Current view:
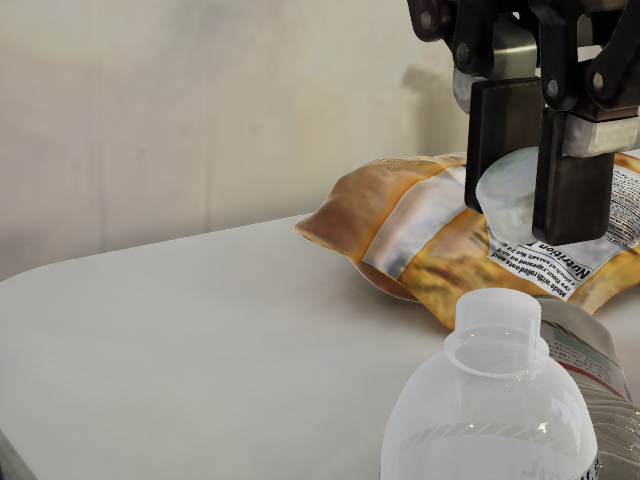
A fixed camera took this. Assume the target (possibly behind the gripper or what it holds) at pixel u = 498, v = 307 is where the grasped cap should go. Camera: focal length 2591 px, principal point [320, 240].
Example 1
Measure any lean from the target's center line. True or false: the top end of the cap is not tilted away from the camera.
True
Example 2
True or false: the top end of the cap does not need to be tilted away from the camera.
False
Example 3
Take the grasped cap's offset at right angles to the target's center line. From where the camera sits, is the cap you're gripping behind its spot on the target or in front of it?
Behind
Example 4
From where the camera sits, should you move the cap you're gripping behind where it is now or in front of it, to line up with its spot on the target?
In front
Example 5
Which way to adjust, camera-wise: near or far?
Near.
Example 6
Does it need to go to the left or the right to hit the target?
left
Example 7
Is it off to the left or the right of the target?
right
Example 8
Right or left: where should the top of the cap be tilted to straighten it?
right
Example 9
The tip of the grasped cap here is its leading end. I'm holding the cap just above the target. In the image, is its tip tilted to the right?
Yes
